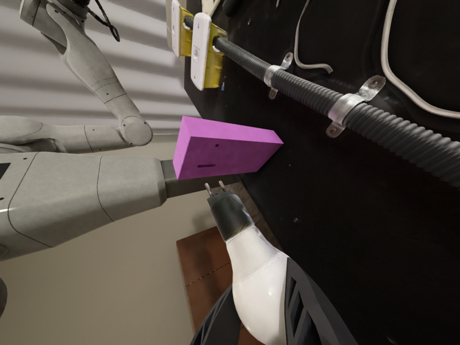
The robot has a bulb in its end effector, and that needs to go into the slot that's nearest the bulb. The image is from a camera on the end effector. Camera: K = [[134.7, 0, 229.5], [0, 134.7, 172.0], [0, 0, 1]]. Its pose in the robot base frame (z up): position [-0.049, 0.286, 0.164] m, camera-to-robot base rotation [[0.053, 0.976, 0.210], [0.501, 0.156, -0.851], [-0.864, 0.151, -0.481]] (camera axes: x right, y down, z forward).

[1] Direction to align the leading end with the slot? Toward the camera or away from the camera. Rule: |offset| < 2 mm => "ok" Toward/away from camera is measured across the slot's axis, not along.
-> toward
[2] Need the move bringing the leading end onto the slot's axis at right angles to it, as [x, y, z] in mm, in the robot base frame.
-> [-4.8, 4.9, 2.5]
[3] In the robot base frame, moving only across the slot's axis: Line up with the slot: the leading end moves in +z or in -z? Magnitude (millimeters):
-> +z, 2.5 mm
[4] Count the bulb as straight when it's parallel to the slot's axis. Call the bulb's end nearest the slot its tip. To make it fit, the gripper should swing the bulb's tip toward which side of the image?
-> Right
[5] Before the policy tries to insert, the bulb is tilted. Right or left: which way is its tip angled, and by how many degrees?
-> Left, 5 degrees
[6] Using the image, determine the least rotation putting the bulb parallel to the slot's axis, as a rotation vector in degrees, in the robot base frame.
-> [3, -3, -3]
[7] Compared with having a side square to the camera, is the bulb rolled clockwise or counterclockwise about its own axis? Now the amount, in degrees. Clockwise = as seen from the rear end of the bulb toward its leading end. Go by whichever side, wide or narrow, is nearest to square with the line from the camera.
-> clockwise, 35°
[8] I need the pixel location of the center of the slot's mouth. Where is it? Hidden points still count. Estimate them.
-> [206, 165]
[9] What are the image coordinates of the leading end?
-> [213, 182]
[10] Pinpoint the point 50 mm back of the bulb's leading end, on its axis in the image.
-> [233, 222]
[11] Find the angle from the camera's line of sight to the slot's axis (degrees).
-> 57°
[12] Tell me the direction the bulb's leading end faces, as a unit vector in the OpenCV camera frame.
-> [-0.47, -0.76, 0.45]
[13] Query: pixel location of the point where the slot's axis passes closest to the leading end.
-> [212, 179]
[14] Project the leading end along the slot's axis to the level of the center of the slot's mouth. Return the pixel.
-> [207, 169]
